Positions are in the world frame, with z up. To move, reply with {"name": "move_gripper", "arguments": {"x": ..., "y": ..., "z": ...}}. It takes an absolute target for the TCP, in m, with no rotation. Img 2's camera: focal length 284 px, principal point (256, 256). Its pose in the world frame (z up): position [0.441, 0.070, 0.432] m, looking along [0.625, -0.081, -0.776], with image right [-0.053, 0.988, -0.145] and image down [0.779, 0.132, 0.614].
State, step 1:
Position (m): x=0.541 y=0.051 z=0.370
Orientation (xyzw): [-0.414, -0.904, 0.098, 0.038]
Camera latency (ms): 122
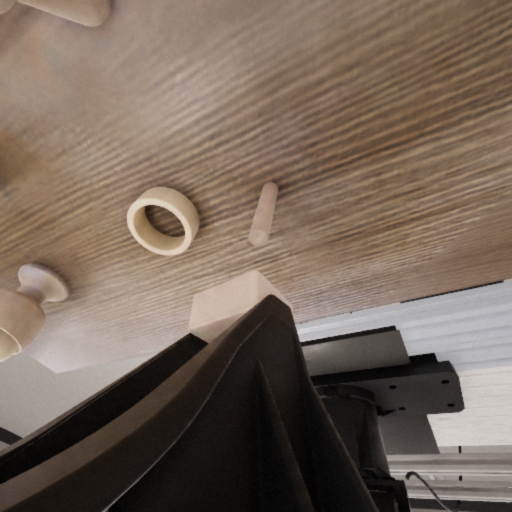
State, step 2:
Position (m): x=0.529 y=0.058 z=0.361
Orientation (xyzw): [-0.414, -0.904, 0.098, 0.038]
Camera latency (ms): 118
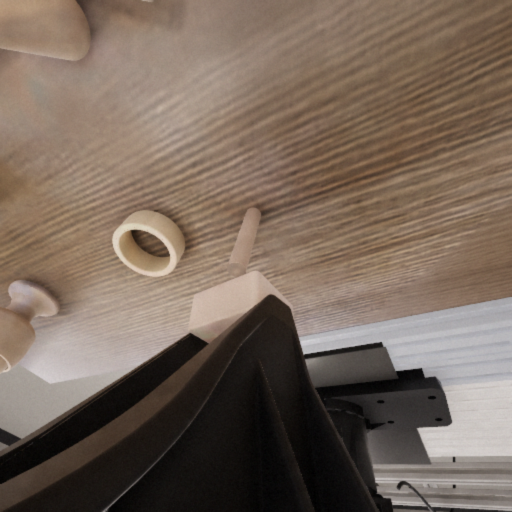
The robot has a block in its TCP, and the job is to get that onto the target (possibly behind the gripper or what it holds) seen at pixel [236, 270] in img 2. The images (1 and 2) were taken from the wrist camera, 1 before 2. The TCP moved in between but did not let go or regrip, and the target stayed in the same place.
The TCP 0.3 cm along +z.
{"name": "move_gripper", "arguments": {"x": 0.529, "y": 0.058, "z": 0.364}}
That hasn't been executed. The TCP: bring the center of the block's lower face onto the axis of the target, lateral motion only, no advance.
{"name": "move_gripper", "arguments": {"x": 0.526, "y": 0.052, "z": 0.361}}
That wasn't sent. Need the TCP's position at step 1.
x=0.541 y=0.051 z=0.370
